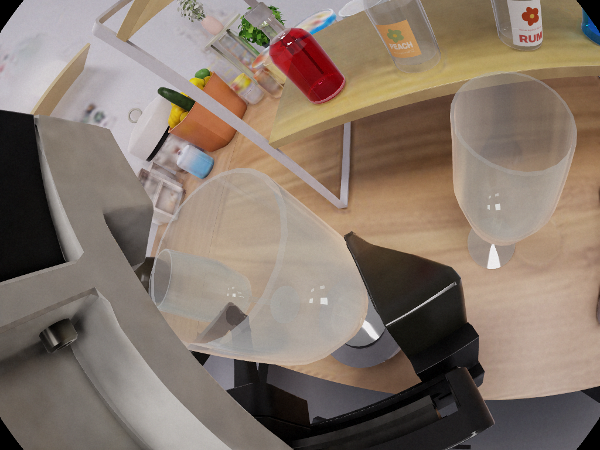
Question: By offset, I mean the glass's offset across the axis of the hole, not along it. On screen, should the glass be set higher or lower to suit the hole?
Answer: lower
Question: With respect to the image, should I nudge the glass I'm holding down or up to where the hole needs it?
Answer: down
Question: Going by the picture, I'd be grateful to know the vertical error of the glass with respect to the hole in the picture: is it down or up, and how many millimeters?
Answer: Up, 3.1 mm
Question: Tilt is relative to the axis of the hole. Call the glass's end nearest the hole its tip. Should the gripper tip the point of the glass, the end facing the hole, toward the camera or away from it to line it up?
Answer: Toward the camera
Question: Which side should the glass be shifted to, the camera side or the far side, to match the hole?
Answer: The far side, 11.0 mm.
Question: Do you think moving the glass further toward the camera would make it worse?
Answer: Yes
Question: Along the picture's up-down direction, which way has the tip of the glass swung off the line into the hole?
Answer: Downward
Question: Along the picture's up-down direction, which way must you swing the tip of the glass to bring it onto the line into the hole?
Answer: Upward
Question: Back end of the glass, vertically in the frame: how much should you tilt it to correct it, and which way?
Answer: 4°, down
